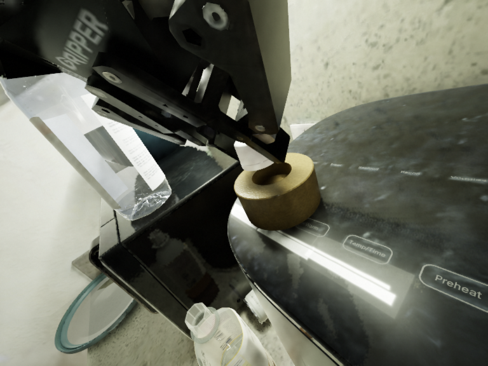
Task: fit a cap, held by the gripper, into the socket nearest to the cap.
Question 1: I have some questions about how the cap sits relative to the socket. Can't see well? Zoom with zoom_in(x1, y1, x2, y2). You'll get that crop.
zoom_in(220, 100, 330, 210)
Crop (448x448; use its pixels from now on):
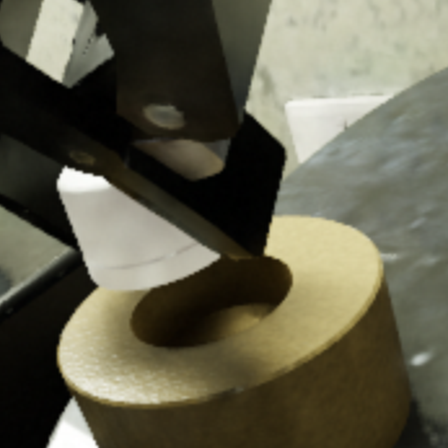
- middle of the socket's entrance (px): (208,297)
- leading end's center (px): (164,249)
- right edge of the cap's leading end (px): (239,222)
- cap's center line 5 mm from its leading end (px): (156,226)
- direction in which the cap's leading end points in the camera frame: [0.35, 0.82, 0.46]
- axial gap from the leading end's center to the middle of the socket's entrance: 9.5 mm
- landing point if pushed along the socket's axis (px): (180,292)
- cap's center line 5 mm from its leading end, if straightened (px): (155,226)

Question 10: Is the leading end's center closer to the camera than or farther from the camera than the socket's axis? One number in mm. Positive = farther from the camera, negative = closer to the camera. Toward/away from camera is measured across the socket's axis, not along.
6.2

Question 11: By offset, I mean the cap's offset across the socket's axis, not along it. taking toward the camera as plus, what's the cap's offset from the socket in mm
-6.2 mm
